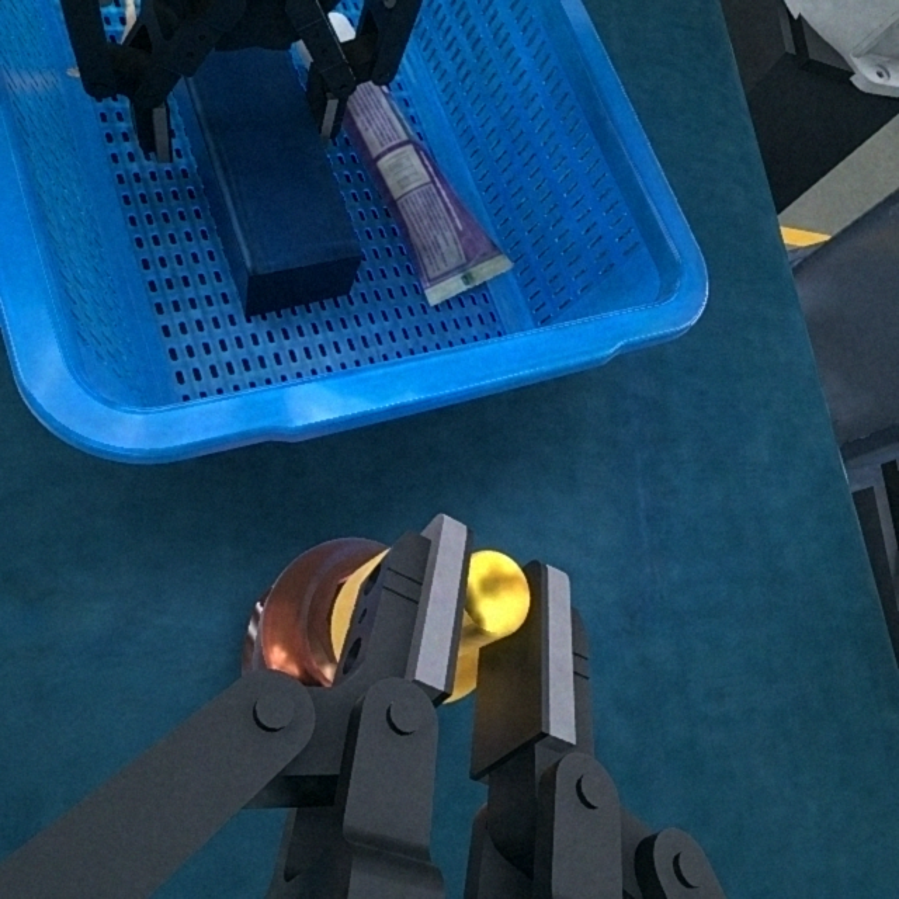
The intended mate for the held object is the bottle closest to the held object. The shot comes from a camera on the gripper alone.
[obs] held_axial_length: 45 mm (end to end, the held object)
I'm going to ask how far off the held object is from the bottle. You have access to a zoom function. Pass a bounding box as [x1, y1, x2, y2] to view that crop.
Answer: [300, 500, 610, 810]
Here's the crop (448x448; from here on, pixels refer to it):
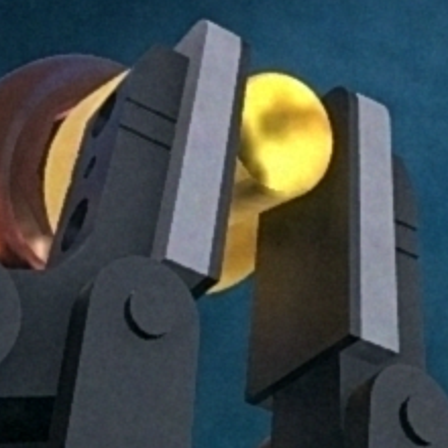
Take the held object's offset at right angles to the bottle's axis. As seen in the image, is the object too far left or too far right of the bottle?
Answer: Too far right
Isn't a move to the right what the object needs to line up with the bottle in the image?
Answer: No
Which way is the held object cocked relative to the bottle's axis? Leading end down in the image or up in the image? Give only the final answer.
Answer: down
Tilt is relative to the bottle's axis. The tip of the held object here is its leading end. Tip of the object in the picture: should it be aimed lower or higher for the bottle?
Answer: higher
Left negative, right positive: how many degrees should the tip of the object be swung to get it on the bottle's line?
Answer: 9°
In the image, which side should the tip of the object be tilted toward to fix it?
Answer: Right
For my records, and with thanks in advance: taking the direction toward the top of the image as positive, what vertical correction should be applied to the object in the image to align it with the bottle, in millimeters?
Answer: +5.5 mm
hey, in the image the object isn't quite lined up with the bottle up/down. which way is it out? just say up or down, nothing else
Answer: down
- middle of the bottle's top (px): x=110, y=166
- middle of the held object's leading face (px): x=145, y=188
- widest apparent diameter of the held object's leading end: 219 px
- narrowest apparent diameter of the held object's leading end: 196 px
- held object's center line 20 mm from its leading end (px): x=198, y=166
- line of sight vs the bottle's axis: 14°
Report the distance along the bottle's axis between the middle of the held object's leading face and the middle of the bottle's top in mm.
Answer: Can't tell exactly from nearly end-on: probably 10 to 30 mm. A side view would settle it.
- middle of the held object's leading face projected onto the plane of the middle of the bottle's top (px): x=118, y=197
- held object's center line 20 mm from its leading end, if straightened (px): x=179, y=176
